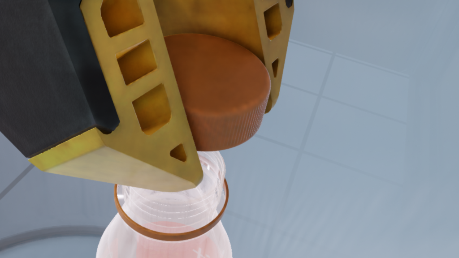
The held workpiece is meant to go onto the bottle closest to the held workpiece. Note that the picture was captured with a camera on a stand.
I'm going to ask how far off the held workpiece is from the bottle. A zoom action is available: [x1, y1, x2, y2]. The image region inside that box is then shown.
[30, 18, 270, 258]
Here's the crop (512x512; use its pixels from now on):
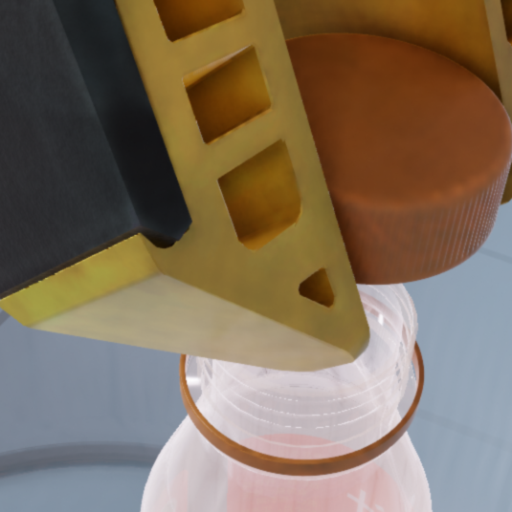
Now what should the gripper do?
Move the held workpiece 5.1 mm left and 2.2 mm closer to the camera. Then push it straight on.
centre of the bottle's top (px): (309, 310)
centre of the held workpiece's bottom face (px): (358, 184)
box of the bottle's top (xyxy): [196, 237, 418, 397]
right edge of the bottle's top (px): (419, 322)
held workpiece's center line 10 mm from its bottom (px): (367, 128)
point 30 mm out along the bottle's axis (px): (324, 158)
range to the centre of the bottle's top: 15.1 cm
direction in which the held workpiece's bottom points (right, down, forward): [-0.17, 0.73, 0.66]
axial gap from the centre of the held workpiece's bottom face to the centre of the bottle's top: 24.6 mm
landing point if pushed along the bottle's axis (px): (342, 304)
